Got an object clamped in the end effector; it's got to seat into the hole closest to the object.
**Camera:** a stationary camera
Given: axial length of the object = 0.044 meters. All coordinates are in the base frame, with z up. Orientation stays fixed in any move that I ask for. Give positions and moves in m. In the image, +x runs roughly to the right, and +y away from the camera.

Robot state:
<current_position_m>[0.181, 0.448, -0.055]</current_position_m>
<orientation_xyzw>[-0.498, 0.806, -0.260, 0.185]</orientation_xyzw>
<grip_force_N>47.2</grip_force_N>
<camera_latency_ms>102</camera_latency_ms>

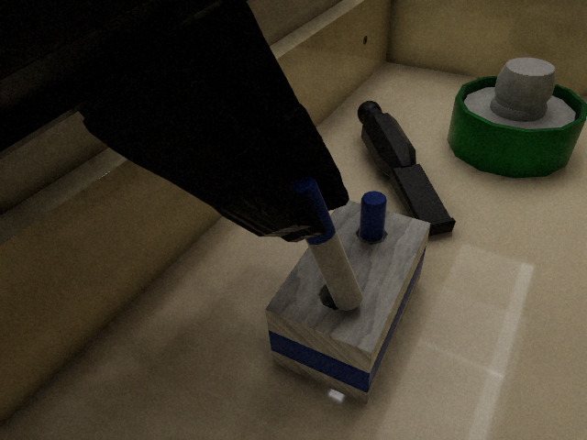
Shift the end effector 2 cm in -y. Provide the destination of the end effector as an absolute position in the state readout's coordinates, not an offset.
[0.181, 0.428, -0.055]
